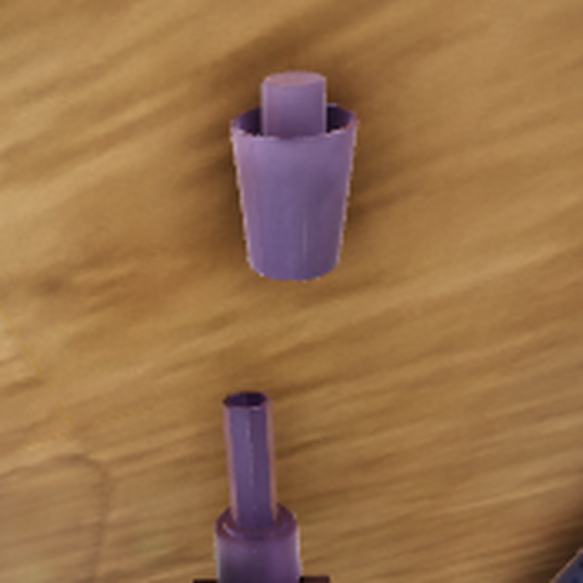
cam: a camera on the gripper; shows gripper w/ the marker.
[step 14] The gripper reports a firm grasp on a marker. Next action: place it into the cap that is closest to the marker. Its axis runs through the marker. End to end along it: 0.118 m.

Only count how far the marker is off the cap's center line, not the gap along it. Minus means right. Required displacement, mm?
-8.8 mm
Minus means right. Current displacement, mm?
8.8 mm
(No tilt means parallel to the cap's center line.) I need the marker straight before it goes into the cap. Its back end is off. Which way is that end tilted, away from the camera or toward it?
Toward the camera.
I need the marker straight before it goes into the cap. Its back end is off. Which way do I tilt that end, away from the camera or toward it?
Away from the camera.
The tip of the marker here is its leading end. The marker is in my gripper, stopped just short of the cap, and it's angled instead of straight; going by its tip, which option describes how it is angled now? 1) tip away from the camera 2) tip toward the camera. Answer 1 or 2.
1
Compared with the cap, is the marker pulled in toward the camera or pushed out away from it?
Pulled in
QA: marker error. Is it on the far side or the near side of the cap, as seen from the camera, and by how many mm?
Near side, 5.5 mm
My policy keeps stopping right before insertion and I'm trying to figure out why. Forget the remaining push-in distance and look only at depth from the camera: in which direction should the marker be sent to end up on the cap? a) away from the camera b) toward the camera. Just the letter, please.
a
